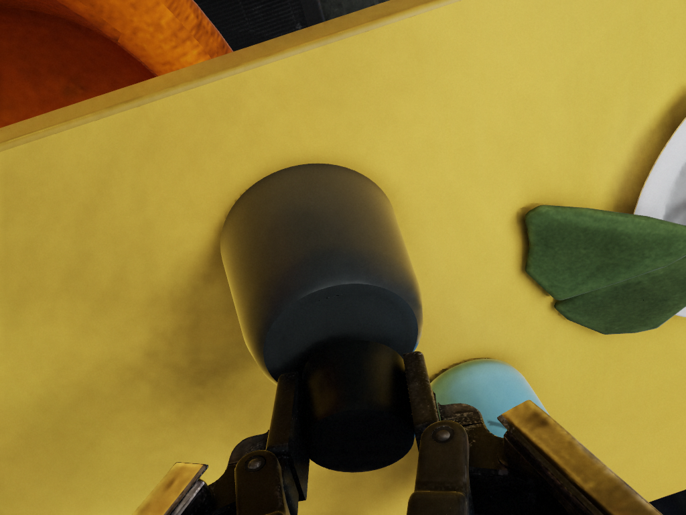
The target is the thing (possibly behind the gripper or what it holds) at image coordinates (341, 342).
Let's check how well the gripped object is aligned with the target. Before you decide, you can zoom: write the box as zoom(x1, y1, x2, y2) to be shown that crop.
zoom(140, 175, 480, 515)
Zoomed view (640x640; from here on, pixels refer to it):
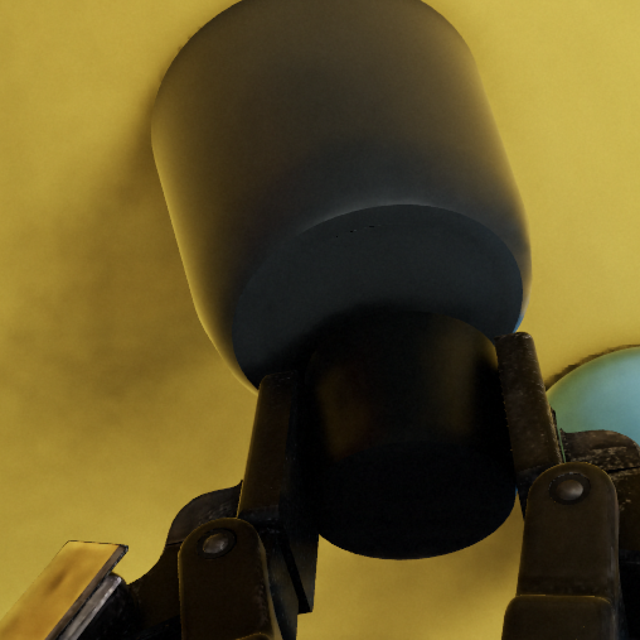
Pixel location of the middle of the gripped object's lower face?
(403, 377)
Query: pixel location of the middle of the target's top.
(379, 316)
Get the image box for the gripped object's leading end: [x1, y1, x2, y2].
[305, 310, 500, 436]
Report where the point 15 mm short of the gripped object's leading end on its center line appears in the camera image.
(408, 444)
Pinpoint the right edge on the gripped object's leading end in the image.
(500, 361)
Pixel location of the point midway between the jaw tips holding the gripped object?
(401, 390)
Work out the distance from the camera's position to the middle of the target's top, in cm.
18.8 cm
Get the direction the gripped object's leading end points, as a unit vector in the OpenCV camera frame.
[-0.05, -0.62, 0.78]
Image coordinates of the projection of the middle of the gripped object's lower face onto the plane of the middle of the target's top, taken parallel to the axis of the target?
(396, 353)
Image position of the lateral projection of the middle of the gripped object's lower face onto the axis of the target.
(386, 339)
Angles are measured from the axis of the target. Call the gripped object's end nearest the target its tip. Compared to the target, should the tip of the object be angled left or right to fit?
Left.
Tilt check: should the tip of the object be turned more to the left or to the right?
left
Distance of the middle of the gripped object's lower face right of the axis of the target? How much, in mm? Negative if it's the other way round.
+1.1
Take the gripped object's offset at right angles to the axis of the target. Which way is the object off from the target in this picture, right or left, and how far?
Right, 1.1 mm
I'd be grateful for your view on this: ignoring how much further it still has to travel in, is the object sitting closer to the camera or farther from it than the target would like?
farther
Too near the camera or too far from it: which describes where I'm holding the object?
Too far from it.
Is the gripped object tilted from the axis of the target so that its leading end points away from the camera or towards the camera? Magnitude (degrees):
3° towards
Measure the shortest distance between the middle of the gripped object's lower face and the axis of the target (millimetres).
11.2
